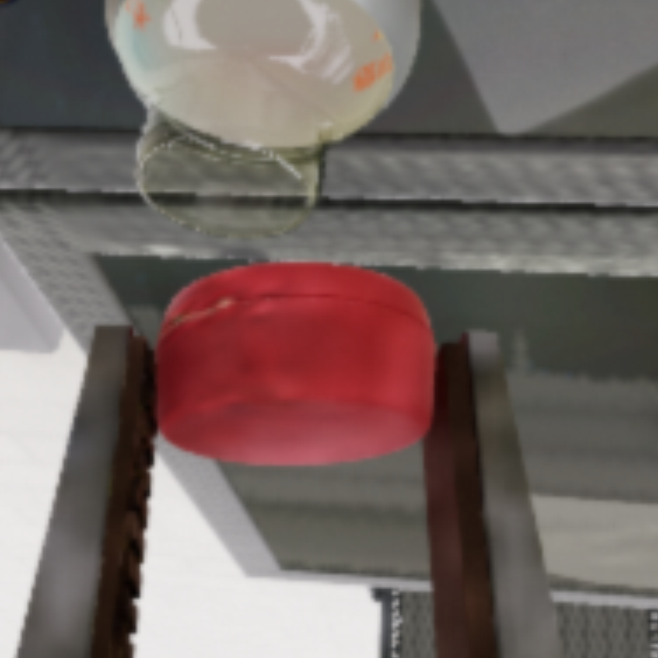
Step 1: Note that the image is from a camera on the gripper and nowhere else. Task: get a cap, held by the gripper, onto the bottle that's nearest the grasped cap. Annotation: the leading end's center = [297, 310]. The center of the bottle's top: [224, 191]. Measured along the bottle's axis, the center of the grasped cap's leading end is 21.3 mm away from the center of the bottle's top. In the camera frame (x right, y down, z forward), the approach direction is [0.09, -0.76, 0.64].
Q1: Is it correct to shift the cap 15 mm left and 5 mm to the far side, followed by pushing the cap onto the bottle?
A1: Not yet. Tilt the cap's tail end 7.7° left and 4.4° to the near side, pivoting on its leading end. Then make that move, and slide it straight on.
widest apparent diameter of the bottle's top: 182 px
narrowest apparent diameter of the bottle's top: 97 px
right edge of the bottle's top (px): [314, 208]
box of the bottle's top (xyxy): [135, 136, 313, 240]
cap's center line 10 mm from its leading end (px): [296, 378]
